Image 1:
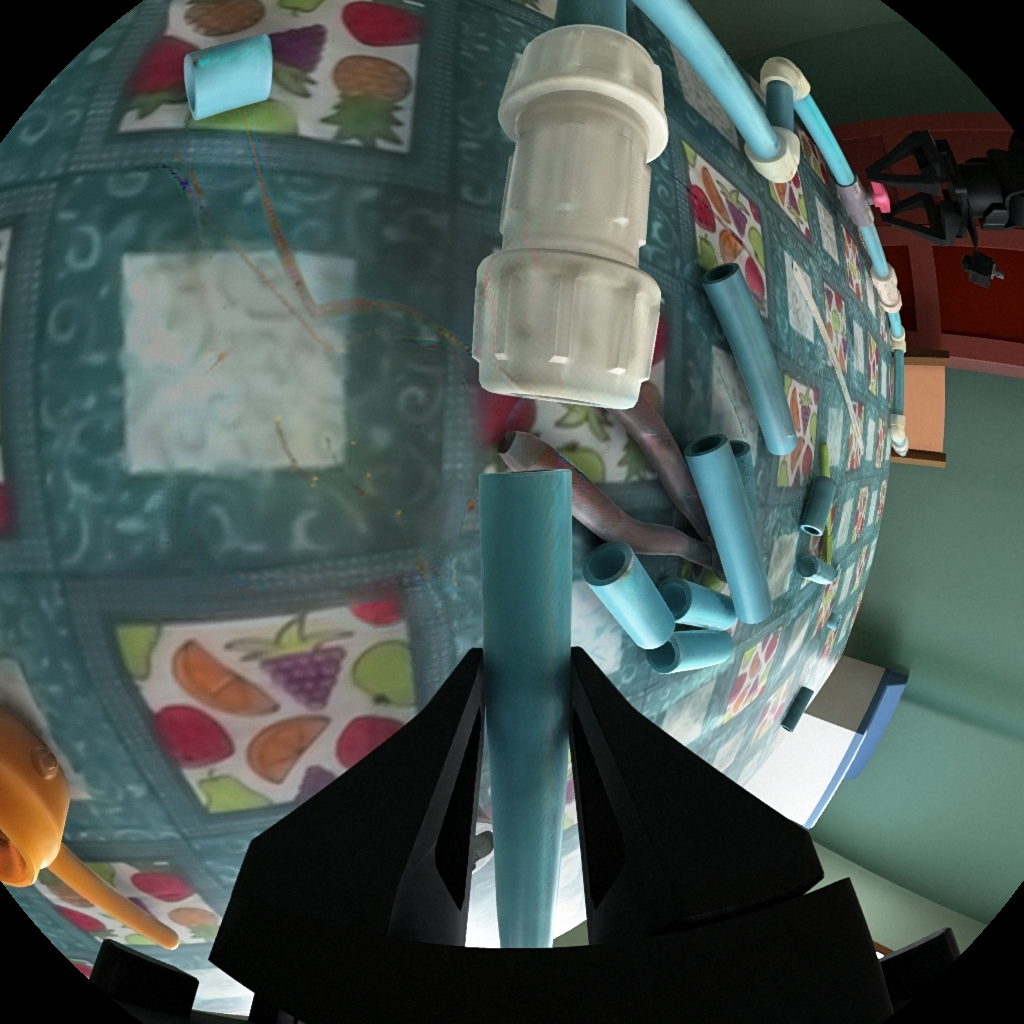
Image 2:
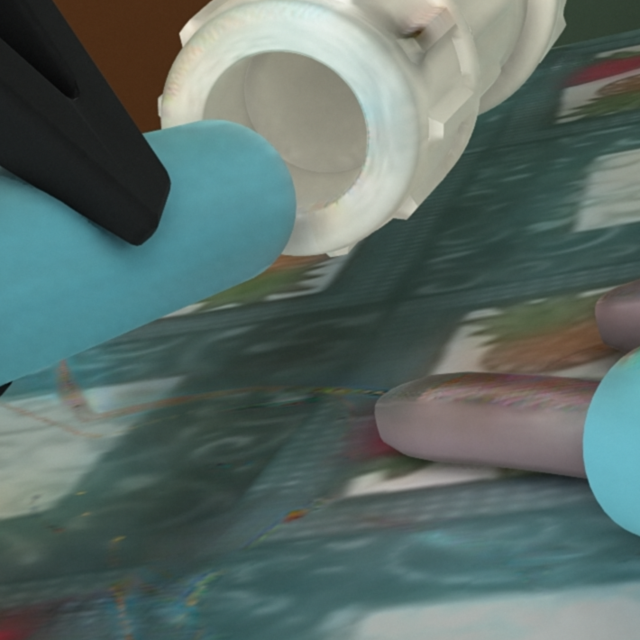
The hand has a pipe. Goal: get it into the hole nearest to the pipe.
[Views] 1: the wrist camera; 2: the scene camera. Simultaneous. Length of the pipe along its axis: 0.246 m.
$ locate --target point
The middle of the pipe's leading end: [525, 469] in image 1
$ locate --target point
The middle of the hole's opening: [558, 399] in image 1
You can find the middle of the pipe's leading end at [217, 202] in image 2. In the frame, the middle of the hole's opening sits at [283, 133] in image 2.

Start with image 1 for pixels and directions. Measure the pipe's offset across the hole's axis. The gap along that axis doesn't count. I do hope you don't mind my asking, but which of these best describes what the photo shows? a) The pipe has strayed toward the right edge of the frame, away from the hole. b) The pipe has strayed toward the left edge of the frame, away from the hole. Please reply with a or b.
b
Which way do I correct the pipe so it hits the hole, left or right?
right
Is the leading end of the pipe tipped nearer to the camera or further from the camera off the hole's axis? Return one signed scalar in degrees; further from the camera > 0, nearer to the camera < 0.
8
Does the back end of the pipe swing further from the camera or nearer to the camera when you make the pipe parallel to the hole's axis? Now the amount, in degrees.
Further, 8 deg
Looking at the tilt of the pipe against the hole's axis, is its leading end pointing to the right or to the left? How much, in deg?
Left, 8 deg
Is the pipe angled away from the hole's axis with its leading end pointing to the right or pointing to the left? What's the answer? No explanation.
Left
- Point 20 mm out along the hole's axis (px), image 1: [547, 487]
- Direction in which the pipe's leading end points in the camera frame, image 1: [-0.01, -1.00, -0.08]
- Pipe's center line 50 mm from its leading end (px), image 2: [51, 258]
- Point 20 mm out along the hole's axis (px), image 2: [232, 179]
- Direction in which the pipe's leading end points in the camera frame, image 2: [0.35, -0.13, 0.93]
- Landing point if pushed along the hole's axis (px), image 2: [260, 163]
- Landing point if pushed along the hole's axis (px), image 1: [533, 396]
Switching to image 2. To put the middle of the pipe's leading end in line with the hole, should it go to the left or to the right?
Right
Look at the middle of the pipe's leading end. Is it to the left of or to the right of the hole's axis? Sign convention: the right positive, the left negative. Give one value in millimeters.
-3.2
